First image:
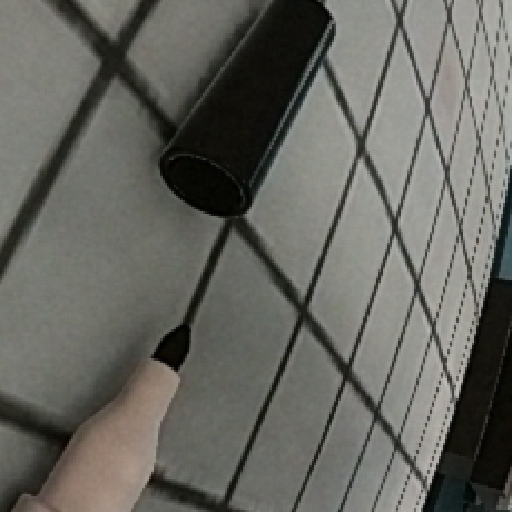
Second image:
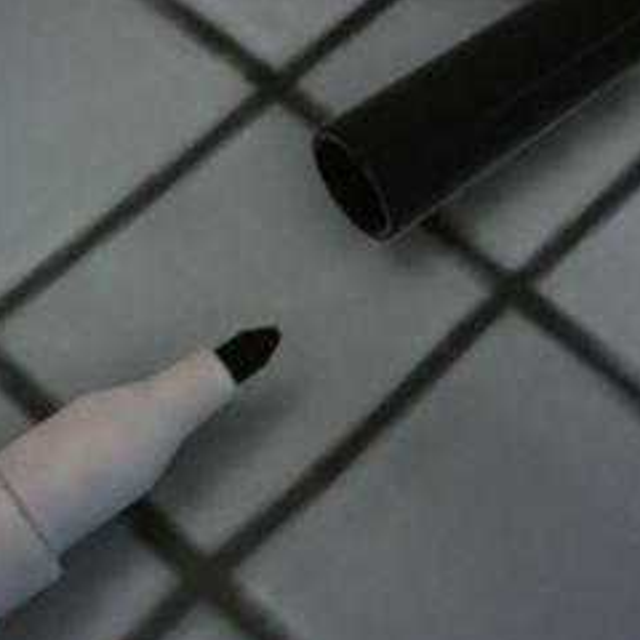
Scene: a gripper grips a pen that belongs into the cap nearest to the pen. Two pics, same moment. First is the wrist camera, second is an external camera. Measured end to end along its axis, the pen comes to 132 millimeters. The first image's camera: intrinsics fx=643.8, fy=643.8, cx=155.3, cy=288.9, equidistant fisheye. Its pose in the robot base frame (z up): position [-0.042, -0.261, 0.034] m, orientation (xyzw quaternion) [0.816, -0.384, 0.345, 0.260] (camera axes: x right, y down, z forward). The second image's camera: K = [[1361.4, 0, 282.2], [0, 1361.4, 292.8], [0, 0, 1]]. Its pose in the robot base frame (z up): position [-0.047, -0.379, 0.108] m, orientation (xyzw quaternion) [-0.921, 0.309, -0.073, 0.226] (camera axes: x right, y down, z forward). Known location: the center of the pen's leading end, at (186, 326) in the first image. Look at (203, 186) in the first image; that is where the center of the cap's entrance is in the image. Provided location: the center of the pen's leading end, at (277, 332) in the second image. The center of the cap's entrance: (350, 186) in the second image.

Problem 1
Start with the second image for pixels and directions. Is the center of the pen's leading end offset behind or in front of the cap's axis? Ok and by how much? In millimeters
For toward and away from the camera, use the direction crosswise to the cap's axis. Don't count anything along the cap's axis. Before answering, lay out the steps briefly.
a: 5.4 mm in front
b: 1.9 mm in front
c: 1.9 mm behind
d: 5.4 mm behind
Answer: The second image: leading end at (277, 332), cap at (350, 186)
The first image: leading end at (186, 326), cap at (203, 186)
Let g be the gap along the axis, d the offset away from the second image's camera, and s the offset downward in the second image
s ≈ 8.6 mm
In the second image it looks 14.5 mm out along the axis: 0.94 g + 0.35 d - 0.01 s = 14.5
In the first image it looks 8.1 mm across the axis (right is positive): -0.94 d + 0.35 s = 8.1
Solving: g = 17.5 mm, d = -5.4 mm
Answer: a
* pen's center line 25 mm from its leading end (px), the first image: (97, 480)
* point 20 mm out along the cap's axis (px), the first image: (136, 298)
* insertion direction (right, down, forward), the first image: [0.47, -0.81, 0.36]
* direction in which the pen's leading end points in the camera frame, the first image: [0.48, -0.80, 0.35]
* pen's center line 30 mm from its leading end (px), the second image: (31, 501)
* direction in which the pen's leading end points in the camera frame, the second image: [0.80, -0.54, 0.25]
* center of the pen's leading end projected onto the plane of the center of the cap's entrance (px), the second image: (409, 242)
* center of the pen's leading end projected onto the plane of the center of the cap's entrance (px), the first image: (238, 231)
